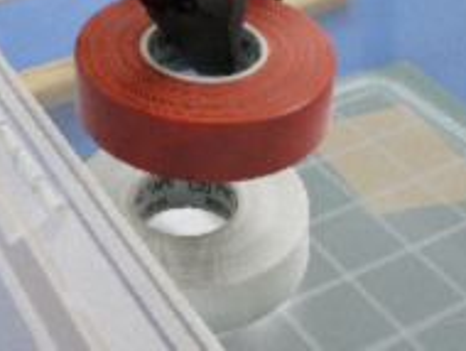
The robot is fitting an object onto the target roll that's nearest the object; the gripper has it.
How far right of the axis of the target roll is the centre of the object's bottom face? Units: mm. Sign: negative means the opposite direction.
5.8

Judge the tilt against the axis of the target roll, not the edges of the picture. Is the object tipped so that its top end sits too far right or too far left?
right

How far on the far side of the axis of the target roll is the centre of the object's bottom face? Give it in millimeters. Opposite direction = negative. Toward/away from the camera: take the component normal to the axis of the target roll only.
-1.7

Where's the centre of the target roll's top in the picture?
[185, 198]

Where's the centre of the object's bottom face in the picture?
[202, 100]

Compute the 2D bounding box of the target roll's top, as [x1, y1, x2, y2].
[63, 126, 309, 289]

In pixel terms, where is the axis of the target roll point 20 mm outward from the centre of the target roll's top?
[183, 142]

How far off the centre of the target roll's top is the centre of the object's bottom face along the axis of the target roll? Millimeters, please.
35.5 mm

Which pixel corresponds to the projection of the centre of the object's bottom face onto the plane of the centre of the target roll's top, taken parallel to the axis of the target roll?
[204, 202]

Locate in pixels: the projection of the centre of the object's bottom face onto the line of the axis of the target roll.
[181, 97]
